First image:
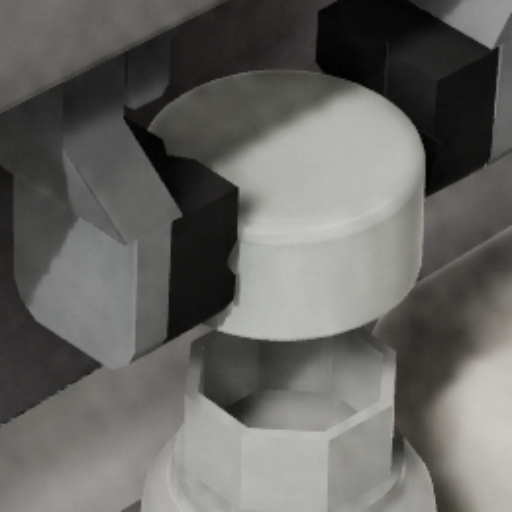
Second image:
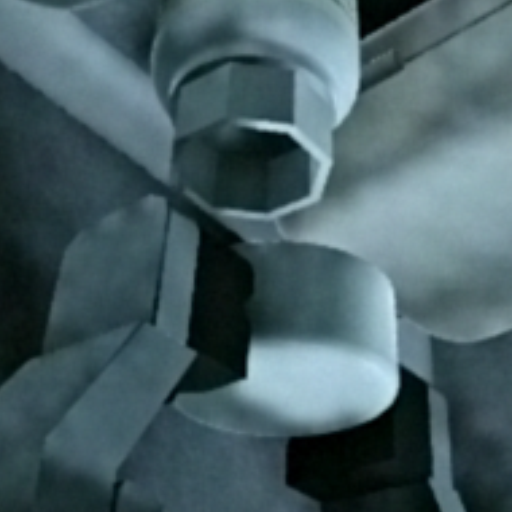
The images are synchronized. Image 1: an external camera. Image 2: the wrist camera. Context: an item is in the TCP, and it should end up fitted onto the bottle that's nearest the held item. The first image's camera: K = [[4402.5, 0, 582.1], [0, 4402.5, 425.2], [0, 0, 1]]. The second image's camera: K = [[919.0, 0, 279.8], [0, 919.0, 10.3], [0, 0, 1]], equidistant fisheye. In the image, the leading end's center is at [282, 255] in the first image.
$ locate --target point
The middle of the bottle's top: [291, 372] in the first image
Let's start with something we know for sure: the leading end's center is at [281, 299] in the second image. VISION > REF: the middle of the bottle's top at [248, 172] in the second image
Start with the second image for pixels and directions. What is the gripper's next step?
Shift the item 5.2 mm left and 1.7 mm toward the camera. Then slide it straight on.
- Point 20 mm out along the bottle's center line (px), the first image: [294, 226]
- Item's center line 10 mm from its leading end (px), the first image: [282, 179]
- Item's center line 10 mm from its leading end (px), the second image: [279, 367]
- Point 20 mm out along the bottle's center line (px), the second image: [241, 291]
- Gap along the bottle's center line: 20.1 mm
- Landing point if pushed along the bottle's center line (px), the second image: [284, 180]
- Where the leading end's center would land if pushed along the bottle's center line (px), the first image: [279, 403]
